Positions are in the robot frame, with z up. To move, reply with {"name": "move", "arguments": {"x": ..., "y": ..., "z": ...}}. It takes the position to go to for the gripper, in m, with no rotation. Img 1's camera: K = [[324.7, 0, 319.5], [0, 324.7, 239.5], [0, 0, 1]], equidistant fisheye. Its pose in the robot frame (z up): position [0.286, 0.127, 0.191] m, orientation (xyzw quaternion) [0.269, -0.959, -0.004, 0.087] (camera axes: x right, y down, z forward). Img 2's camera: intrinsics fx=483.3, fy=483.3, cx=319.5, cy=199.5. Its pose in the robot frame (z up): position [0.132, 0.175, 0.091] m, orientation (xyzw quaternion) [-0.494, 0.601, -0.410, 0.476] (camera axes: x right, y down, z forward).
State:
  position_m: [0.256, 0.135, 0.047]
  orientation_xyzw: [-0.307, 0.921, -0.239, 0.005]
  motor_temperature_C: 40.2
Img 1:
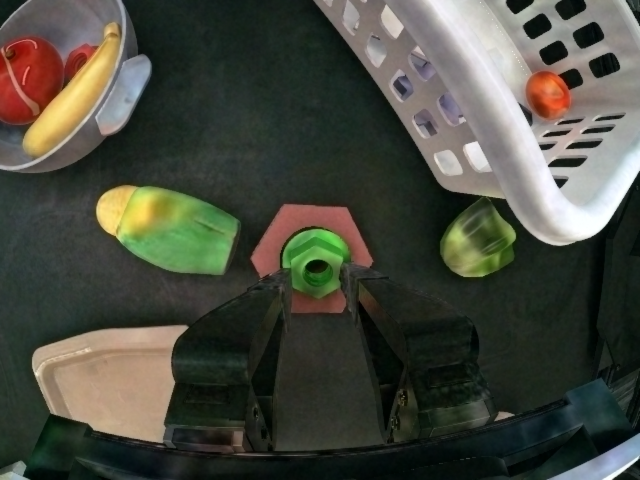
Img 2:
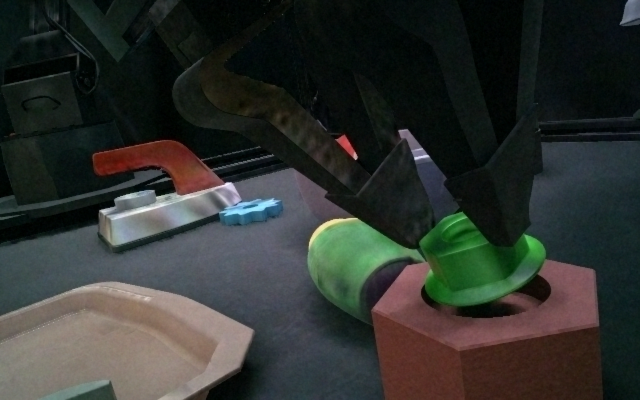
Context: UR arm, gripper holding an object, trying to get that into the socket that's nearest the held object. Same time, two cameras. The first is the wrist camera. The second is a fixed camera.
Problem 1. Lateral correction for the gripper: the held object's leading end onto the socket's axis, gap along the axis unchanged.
{"name": "move", "arguments": {"x": 0.256, "y": 0.135, "z": 0.047}}
